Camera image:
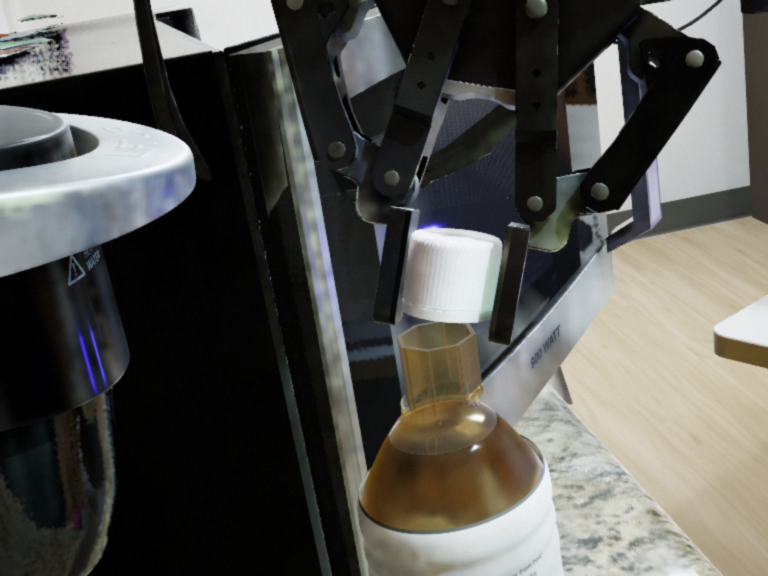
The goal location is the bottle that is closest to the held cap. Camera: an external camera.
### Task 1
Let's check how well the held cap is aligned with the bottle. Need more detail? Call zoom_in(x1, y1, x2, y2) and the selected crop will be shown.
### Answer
zoom_in(370, 190, 570, 390)
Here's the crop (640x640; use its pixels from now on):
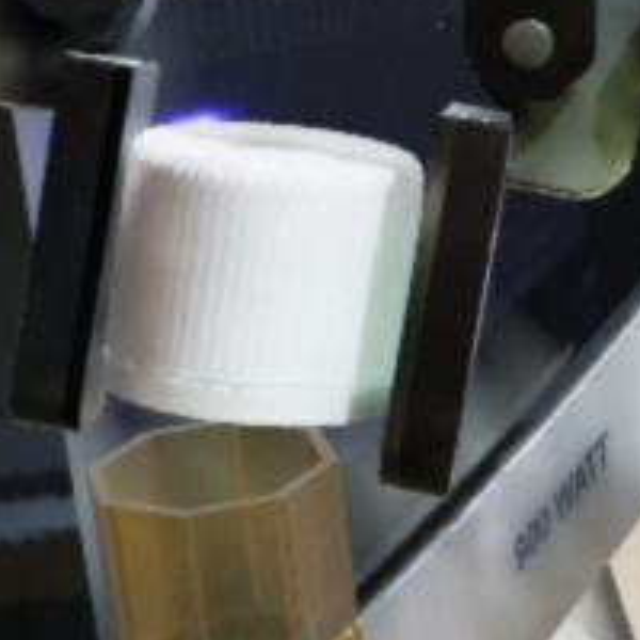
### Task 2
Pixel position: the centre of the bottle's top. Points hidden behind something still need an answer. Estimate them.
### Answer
(210,463)
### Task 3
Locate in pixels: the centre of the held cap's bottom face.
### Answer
(251,389)
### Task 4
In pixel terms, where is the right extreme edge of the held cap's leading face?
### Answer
(405,399)
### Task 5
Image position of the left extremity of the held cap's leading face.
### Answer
(97,378)
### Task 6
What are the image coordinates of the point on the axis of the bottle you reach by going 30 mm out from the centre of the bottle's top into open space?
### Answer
(168,178)
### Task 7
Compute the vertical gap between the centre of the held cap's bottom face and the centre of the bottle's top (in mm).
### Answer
6 mm
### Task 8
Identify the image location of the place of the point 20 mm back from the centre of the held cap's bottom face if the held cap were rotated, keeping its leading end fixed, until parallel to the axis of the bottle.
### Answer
(224,199)
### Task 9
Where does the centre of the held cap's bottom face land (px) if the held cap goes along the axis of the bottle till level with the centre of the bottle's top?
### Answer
(259,448)
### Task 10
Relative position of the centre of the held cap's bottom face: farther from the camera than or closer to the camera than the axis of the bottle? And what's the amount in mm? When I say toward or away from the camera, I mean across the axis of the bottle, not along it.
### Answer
Farther, 2 mm
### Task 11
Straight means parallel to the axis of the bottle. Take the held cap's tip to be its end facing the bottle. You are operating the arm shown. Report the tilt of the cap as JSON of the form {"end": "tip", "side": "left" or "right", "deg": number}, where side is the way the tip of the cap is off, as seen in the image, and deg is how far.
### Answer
{"end": "tip", "side": "left", "deg": 12.4}
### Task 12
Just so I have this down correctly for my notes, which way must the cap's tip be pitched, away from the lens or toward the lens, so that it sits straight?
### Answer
Away
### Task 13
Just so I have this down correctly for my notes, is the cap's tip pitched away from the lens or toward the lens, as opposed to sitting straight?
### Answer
Toward
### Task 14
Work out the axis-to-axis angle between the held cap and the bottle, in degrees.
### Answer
14.2 degrees
